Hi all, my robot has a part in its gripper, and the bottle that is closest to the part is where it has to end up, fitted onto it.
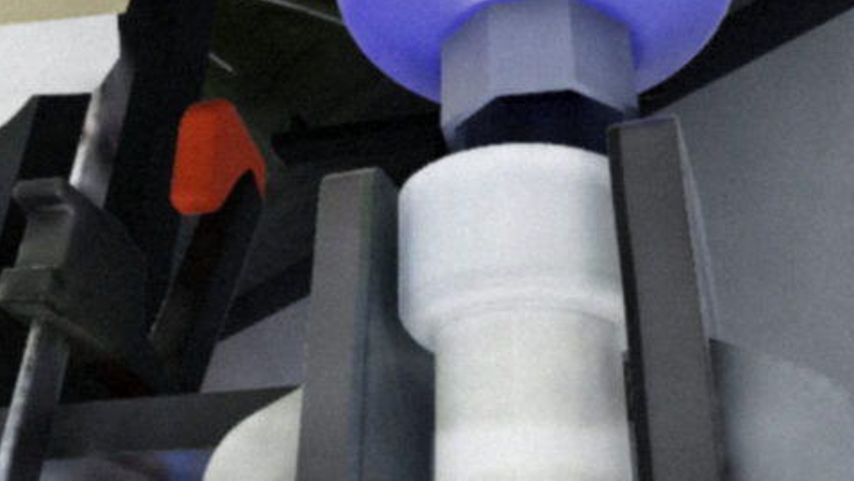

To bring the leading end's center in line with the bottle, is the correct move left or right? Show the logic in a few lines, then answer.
Leading end at [521, 203], bottle at [541, 139]
Gap along the axis ≈ 5.0 mm
Pushed straight on, it lands at [520, 166]
Its miss has a component of 22.8 px left
Scale that way ≈ 8.61 px/mm
Offset = 22.8 / 8.61 = 2.6 mm
So: Right

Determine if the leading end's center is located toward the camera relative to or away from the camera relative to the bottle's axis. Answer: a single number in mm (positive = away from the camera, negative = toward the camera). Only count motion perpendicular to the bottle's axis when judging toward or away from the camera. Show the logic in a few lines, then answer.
Leading end at [521, 203], bottle at [541, 139]
Gap along the axis ≈ 5.0 mm
Pushed straight on, it lands at [520, 166]
Its miss has a component of 25.8 px away from the camera
Scale that way ≈ 4.46 px/mm
Offset = 25.8 / 4.46 = 5.8 mm
So: 5.8

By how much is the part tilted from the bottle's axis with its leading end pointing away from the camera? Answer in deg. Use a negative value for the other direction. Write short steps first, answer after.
Leading end at [521, 203]
30 mm back along its center line: [532, 471]
If it were straight, that would be at [533, 469]
The difference has a component of 2.8 px away from the camera
At about 2.66 px/mm, that's 2.8 / 2.66 = 1.1 mm
Its back end leans asin(1.1 / 30) = 2° that way, so its leading end points toward the camera
So: -2
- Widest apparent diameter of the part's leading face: 251 px
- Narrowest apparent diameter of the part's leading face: 112 px
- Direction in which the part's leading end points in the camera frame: [0.03, -0.84, 0.54]
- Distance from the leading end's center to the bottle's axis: 6.4 mm
